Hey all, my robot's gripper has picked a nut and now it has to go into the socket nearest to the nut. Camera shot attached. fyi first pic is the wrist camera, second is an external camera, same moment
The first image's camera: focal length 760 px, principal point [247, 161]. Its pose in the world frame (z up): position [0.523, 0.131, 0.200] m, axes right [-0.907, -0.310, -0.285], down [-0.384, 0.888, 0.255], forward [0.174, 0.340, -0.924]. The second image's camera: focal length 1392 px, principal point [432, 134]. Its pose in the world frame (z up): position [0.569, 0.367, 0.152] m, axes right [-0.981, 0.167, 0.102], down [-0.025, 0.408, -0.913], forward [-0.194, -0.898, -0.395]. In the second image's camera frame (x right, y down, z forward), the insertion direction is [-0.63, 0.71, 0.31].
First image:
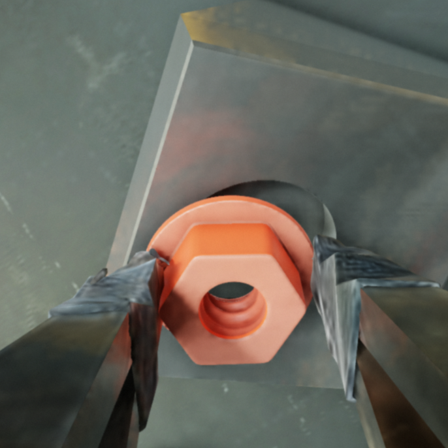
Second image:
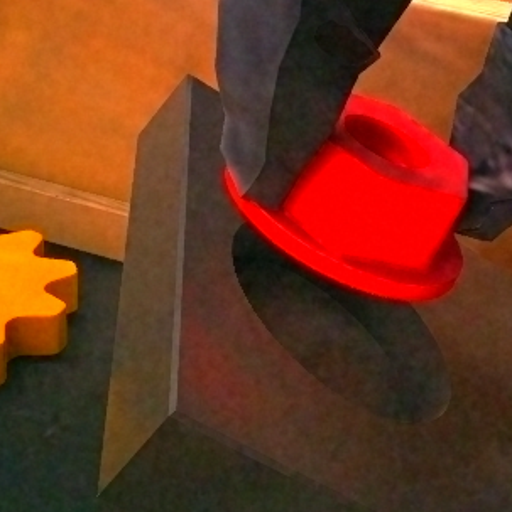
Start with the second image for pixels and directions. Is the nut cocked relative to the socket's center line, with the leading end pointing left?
no
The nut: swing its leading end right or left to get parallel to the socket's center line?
left
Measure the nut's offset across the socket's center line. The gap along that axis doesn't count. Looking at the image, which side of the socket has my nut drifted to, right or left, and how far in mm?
Left, 8.7 mm
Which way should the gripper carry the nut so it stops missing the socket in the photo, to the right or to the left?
It should carry it to the right.
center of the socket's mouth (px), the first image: [252, 254]
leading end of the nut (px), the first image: [229, 271]
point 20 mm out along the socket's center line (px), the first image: [276, 317]
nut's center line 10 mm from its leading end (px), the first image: [232, 300]
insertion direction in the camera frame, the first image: [-0.22, -0.50, 0.84]
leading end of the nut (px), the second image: [341, 223]
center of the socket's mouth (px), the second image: [344, 315]
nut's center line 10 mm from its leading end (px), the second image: [375, 162]
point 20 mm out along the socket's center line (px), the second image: [437, 214]
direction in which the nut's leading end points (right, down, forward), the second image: [-0.46, 0.82, 0.32]
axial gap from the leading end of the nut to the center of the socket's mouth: 10.4 mm
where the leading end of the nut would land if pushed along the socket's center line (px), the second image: [294, 276]
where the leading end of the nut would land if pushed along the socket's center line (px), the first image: [219, 240]
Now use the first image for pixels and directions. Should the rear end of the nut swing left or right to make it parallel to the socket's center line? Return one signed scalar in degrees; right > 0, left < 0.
7
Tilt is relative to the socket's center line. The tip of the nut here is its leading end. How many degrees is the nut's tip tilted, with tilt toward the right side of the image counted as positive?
7°
